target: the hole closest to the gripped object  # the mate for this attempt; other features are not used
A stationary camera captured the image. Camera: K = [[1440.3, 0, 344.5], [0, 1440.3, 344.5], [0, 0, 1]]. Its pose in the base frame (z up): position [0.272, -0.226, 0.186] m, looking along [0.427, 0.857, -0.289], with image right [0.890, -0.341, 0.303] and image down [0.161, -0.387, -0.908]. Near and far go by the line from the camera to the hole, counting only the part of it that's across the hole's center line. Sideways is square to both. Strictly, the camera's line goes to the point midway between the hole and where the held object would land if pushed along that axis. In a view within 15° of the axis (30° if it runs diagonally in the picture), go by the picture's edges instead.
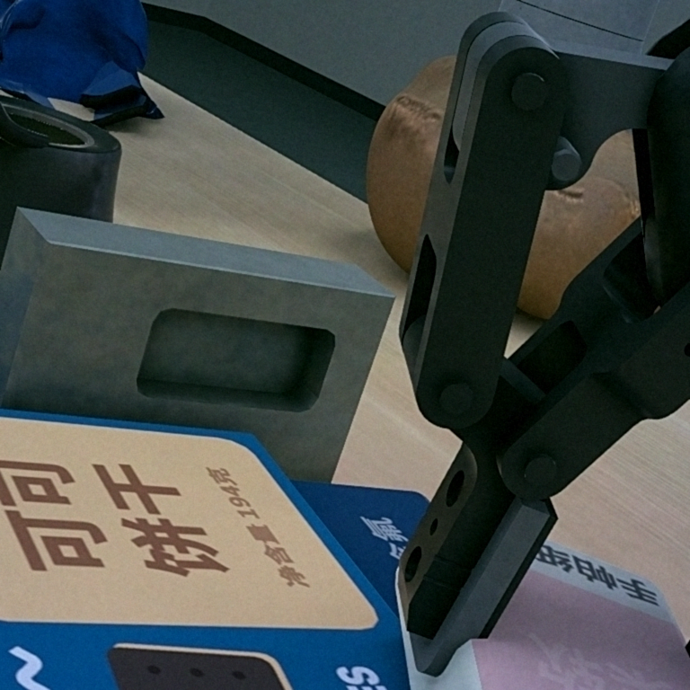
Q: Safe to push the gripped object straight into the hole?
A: No. Swing the gripped object's back end 20° up in the image and 17° away from the camera, pivoting on its leading end. Twist it 5° counterclockwise, as seen from its back end. Move the gripped object 11 mm down in the image and 9 mm towards the camera. Then guide it straight in.
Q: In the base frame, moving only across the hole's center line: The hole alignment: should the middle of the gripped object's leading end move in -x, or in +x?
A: -x
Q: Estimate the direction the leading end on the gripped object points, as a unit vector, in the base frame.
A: [0.28, 0.95, 0.15]
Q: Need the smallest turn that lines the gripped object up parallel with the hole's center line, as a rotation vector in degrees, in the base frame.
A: [-9, -1, 24]
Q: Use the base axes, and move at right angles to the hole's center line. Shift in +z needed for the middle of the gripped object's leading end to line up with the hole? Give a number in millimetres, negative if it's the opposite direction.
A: -5
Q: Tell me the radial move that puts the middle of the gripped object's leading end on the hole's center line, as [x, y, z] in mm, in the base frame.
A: [-13.0, -1.9, -4.7]
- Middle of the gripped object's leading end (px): (525, 575)
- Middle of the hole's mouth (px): (239, 362)
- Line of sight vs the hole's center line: 36°
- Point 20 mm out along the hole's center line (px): (272, 396)
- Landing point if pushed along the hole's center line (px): (287, 351)
